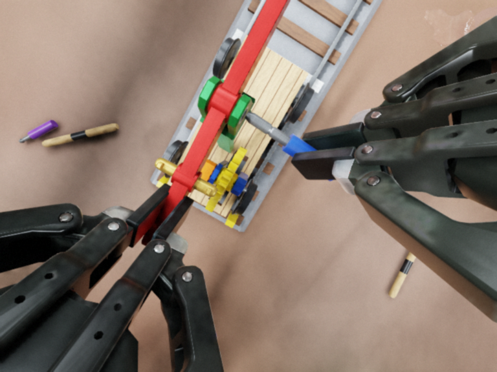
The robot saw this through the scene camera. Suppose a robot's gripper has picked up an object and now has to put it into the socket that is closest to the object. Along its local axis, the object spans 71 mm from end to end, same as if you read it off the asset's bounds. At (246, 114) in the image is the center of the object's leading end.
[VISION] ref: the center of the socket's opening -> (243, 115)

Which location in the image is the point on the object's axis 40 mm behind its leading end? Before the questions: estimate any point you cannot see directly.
(298, 148)

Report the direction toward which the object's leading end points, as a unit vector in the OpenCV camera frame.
[-0.84, -0.51, -0.18]

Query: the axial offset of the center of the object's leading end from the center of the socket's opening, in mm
1.2 mm

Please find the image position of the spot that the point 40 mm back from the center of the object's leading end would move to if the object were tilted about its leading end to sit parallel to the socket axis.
(300, 146)

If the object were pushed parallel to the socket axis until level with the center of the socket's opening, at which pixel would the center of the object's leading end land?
(244, 113)
